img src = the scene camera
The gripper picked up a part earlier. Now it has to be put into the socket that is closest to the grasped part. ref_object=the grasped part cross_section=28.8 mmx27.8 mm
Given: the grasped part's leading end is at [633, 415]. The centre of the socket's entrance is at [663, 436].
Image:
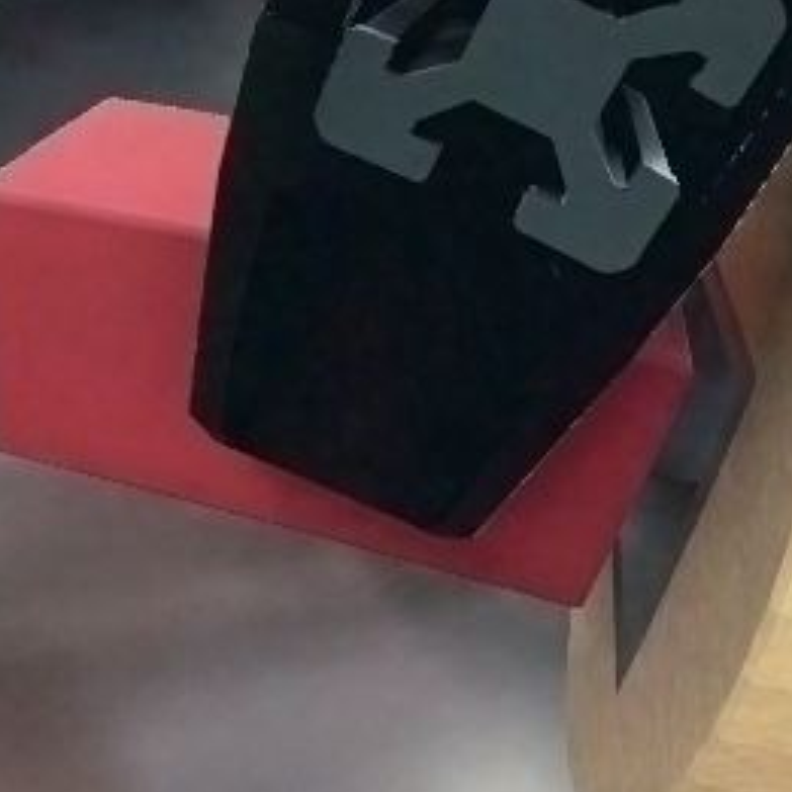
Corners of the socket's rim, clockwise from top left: [689, 238], [737, 389], [625, 655], [615, 466]
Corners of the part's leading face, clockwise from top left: [674, 234], [705, 373], [582, 616], [587, 442]
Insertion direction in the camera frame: [0.98, 0.19, -0.03]
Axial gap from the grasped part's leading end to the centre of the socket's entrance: 3 mm
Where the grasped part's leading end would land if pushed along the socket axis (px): [662, 422]
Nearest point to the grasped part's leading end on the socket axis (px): [634, 429]
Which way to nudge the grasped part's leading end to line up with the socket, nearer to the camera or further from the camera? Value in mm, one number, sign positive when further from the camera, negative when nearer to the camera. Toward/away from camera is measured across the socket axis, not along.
-2
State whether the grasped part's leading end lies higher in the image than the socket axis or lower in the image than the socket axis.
Higher
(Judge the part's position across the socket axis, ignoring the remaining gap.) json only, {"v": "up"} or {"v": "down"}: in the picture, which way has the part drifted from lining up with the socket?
{"v": "up"}
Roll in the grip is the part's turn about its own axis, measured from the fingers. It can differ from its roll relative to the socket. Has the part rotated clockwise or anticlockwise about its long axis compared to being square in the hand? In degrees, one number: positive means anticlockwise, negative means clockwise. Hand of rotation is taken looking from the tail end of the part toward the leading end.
0
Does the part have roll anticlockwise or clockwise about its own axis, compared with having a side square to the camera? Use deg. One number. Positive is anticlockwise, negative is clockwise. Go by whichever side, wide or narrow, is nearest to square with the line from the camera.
-30
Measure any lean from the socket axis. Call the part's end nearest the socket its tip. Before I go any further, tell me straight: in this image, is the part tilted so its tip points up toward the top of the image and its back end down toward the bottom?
No
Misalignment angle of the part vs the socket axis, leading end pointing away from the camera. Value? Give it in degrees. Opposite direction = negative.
+2
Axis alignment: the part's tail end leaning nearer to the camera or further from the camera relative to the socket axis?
Nearer
